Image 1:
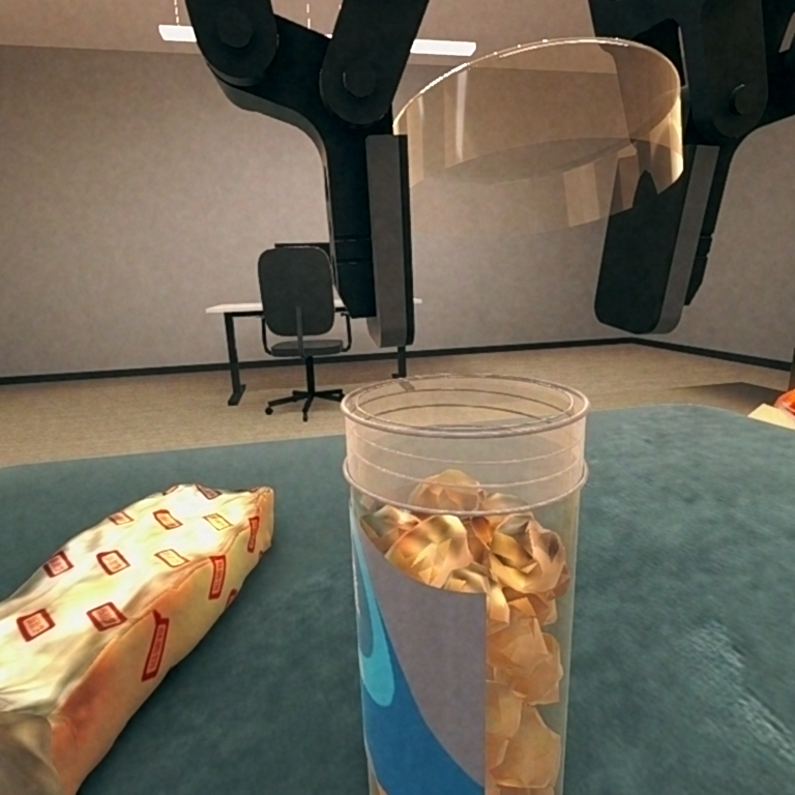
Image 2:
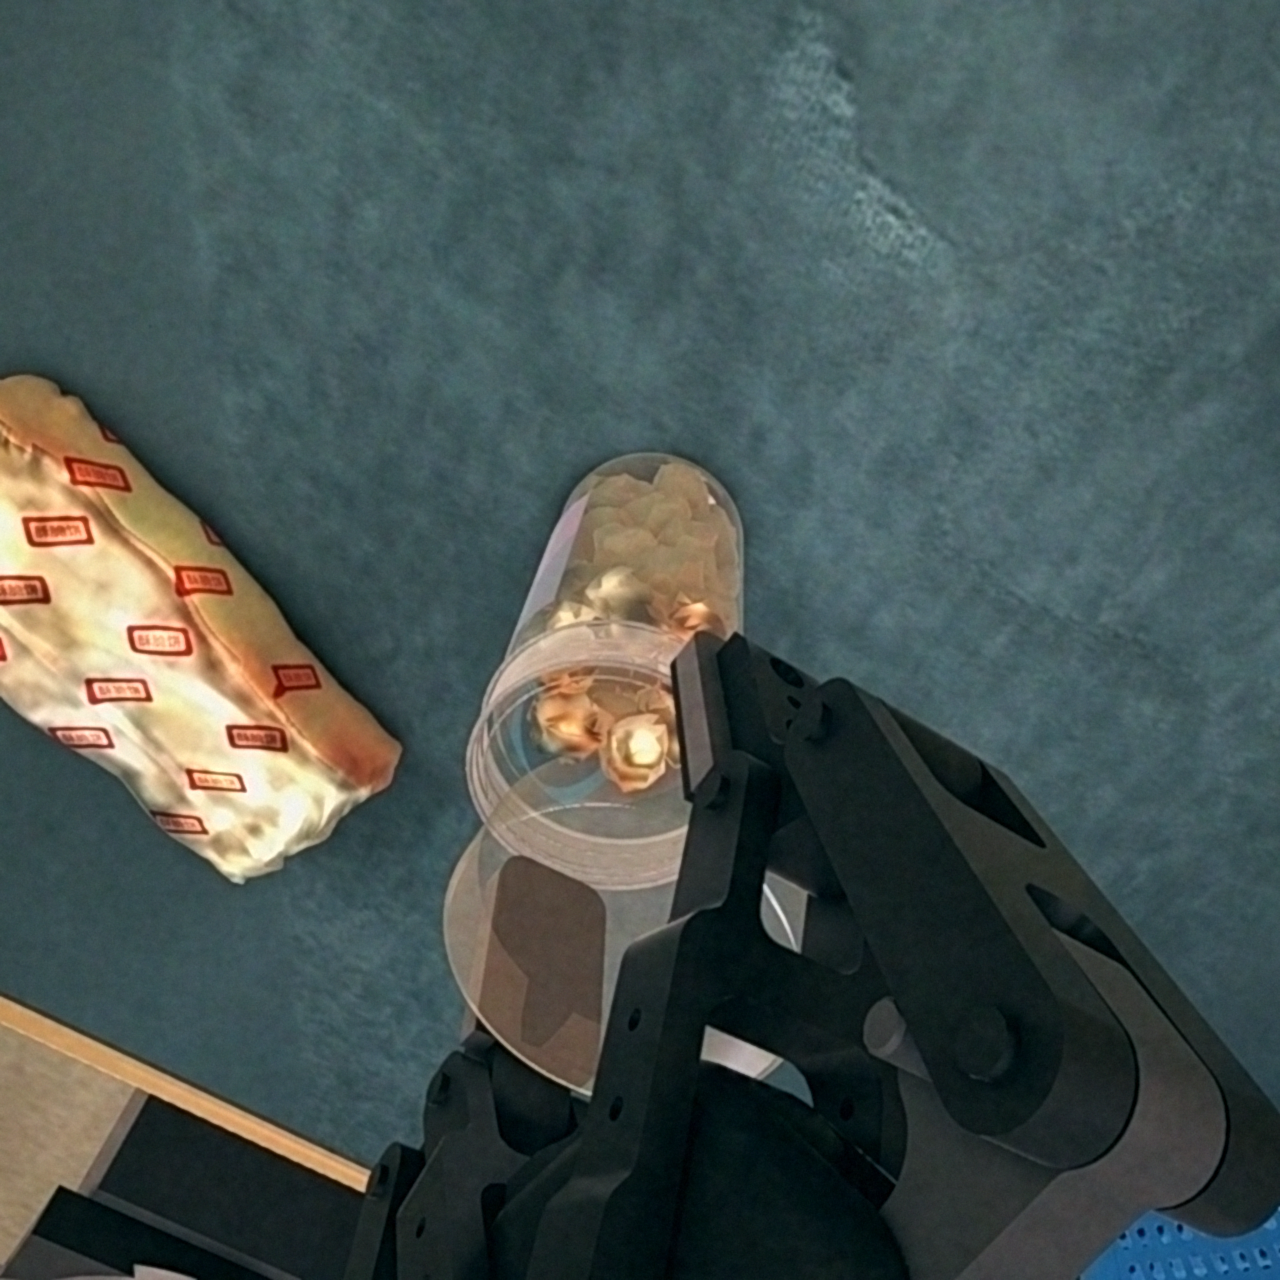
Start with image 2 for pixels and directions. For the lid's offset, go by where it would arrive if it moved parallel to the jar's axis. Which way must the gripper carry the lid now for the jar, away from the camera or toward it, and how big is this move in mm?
Away from the camera, 9.9 mm.
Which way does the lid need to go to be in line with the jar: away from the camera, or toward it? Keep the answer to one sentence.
It needs to go away from the camera.
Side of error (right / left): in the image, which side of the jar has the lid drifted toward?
Right
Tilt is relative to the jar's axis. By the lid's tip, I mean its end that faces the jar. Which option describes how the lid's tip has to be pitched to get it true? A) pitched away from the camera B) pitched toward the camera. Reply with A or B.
B
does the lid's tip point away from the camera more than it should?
yes
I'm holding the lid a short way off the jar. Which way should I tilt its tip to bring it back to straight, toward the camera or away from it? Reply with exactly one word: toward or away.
toward
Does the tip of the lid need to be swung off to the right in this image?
No.
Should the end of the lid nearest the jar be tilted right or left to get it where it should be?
left
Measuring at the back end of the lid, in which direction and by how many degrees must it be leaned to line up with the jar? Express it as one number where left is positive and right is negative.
-9°
